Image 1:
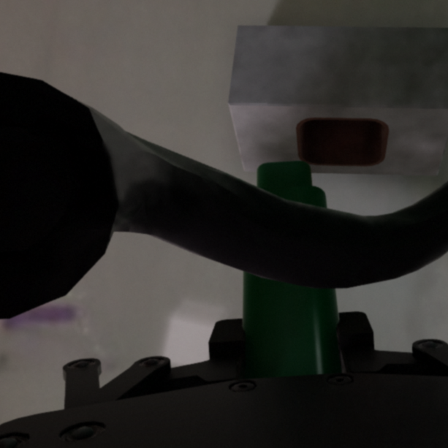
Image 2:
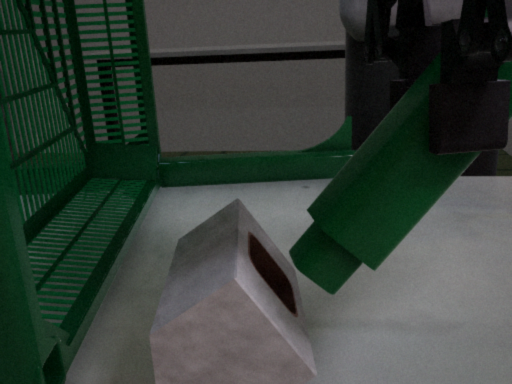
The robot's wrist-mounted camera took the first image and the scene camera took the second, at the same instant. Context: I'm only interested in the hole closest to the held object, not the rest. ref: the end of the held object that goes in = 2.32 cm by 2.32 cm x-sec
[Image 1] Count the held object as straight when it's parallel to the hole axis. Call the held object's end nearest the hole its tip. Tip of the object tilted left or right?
Left
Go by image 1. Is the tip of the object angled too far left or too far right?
Too far left
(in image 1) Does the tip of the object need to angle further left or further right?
Further right
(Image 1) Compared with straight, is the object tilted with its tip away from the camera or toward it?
It's tilted with its tip away from the camera.
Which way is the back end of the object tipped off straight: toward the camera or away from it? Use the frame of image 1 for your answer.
The back end is tipped toward the camera.
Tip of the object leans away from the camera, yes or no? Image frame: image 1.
Yes
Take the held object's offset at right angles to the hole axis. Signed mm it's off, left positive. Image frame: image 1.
17 mm
